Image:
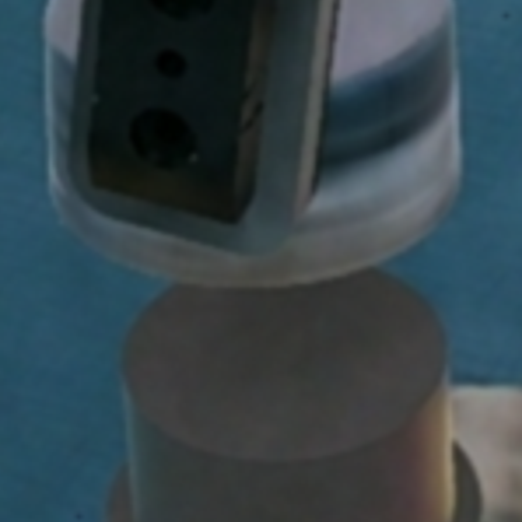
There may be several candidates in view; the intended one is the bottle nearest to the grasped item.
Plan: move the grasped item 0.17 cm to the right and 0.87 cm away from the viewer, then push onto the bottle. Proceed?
No. That move goes the wrong way. Swing the grasped item's back end 6° toward the viewer, pivoting on its leading end. Shift the grasped item 0.17 cm to the right and 0.87 cm toward the viewer. Then slide it straight on.
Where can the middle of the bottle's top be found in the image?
[284, 353]
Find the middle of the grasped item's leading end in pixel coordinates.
[255, 182]
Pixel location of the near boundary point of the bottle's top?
[291, 458]
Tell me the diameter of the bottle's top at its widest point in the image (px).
326 px
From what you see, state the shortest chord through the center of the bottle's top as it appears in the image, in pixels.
202 px
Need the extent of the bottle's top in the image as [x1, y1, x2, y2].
[121, 253, 446, 458]
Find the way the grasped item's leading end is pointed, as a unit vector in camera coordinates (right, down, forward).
[0.02, 0.83, 0.56]
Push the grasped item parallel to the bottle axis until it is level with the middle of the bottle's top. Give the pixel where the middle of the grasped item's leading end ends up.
[263, 299]
